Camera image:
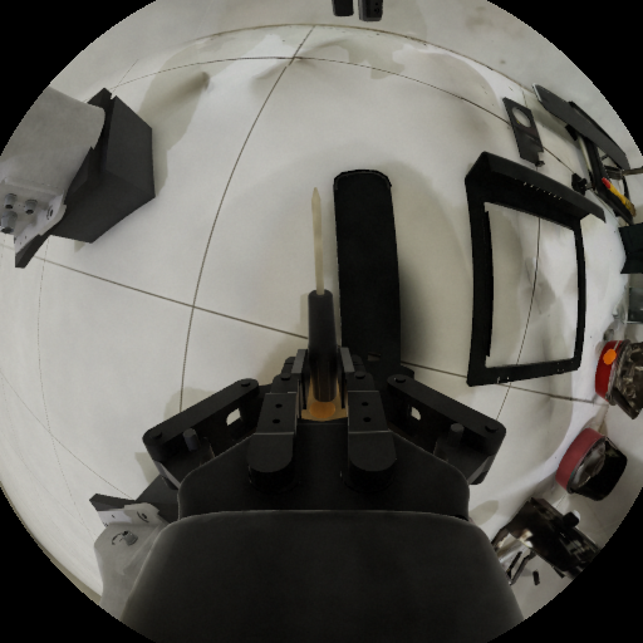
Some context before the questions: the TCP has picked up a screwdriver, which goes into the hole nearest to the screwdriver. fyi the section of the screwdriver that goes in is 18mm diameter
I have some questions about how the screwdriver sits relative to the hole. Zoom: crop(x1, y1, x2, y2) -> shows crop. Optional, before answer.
crop(250, 290, 400, 440)
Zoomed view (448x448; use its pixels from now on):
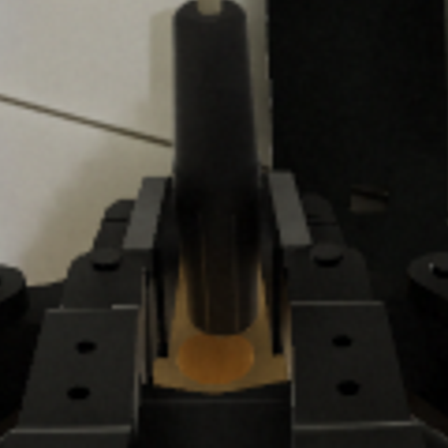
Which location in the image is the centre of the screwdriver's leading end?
(222, 315)
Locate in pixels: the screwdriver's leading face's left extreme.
(189, 316)
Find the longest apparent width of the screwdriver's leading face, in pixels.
66
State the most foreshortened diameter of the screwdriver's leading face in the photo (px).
51
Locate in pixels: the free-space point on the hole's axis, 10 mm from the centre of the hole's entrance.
(213, 327)
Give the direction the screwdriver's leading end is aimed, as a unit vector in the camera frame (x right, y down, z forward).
[0.04, 0.83, 0.55]
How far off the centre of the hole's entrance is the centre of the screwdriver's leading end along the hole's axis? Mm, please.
8 mm
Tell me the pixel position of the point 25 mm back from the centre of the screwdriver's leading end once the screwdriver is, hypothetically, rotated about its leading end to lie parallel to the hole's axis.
(219, 233)
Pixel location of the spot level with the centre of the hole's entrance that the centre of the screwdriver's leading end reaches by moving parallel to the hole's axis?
(223, 337)
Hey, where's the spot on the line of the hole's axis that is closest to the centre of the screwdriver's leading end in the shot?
(214, 333)
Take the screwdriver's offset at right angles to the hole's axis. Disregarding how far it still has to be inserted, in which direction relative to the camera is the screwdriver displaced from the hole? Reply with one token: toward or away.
away
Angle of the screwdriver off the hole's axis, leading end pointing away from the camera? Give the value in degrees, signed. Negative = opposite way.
+8
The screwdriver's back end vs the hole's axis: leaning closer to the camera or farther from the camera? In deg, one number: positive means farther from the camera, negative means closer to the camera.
-8
